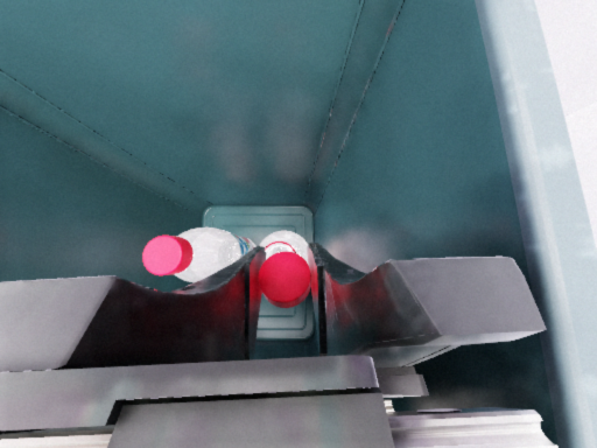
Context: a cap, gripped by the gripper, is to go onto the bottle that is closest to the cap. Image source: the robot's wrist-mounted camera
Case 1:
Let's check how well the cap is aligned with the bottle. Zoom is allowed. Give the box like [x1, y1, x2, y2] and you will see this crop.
[200, 220, 330, 350]
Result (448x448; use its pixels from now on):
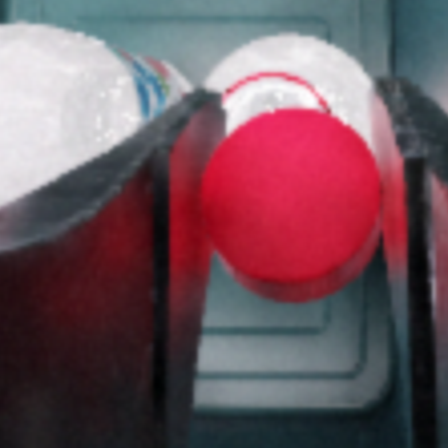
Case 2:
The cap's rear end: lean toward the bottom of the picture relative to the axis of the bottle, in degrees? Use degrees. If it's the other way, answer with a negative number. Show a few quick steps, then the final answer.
Leading end at (297, 212)
10 mm back along its center line: (291, 193)
If it were straight, that would be at (294, 220)
The difference has a component of 26.4 px toward the top of the picture
At about 6.02 px/mm, that's 26.4 / 6.02 = 4.4 mm
Its rear end leans asin(4.4 / 10) = 26° that way, so its leading end points toward the bottom of the picture
Answer: -26
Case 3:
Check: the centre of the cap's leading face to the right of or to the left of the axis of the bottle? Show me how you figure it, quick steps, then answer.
Leading end at (297, 212), bottle at (266, 138)
Gap along the axis ≈ 26.6 mm
Pushed straight on, it lands at (304, 197)
Its miss has a component of 38.5 px to the right
Scale that way ≈ 4.5 px/mm
Offset = 38.5 / 4.5 = 8.6 mm
Answer: right
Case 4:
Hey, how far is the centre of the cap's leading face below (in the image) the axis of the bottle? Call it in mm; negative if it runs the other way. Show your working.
Leading end at (297, 212), bottle at (266, 138)
Gap along the axis ≈ 26.6 mm
Pushed straight on, it lands at (304, 197)
Its miss has a component of 59.1 px toward the bottom of the picture
Scale that way ≈ 4.59 px/mm
Offset = 59.1 / 4.59 = 12.9 mm
Answer: +12.9
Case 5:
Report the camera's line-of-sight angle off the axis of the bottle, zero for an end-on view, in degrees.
6°
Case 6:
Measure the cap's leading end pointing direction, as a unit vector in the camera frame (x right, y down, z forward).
[0.05, 0.57, 0.82]
